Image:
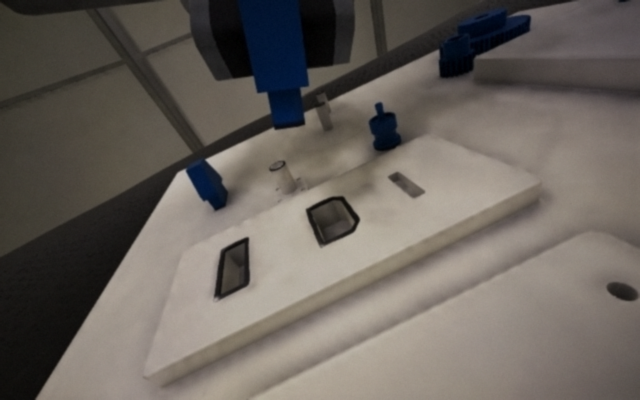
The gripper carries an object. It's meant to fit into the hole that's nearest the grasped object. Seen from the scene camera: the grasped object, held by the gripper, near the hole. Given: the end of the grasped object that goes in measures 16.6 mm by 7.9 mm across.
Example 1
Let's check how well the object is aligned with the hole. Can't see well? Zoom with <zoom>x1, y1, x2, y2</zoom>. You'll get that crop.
<zoom>130, 0, 500, 370</zoom>
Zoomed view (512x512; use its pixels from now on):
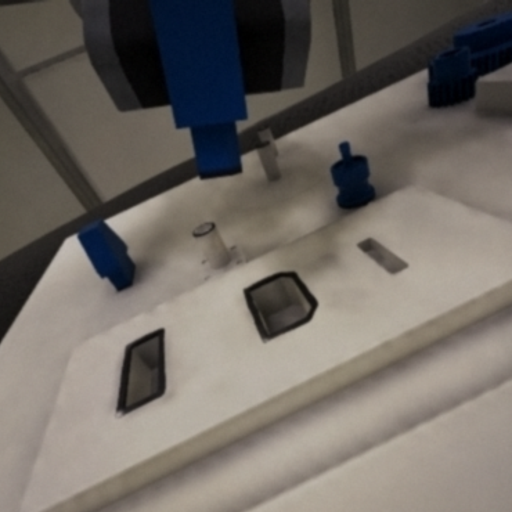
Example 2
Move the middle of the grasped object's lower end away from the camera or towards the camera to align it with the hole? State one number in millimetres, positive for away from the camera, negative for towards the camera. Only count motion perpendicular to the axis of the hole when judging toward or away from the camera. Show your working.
Bottom at (222, 170), hole at (278, 300)
Gap along the axis ≈ 32.8 mm
Pushed straight in, it lands at (275, 289)
Its miss has a component of 10.6 px away from the camera
Scale that way ≈ 2.37 px/mm
Offset = 10.6 / 2.37 = 4.5 mm
So: -4.5
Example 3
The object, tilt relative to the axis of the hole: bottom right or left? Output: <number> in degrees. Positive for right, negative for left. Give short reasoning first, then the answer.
Bottom at (222, 170)
20 mm back along its center line: (203, 55)
If it were straight, that would be at (173, 62)
The difference has a component of 30.2 px right
At about 5.69 px/mm, that's 30.2 / 5.69 = 5.3 mm
Its back end leans asin(5.3 / 20) = 15° that way, so its bottom points left
So: -15
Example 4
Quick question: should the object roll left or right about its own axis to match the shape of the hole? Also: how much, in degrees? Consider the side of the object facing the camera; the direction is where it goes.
Right, 8°
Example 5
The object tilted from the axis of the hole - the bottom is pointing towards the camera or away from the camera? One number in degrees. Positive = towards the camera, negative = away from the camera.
7
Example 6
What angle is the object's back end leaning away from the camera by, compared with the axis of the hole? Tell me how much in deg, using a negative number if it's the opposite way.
7
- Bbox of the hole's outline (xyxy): [249, 275, 311, 334]
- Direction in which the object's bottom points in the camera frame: [0.12, 0.90, 0.43]
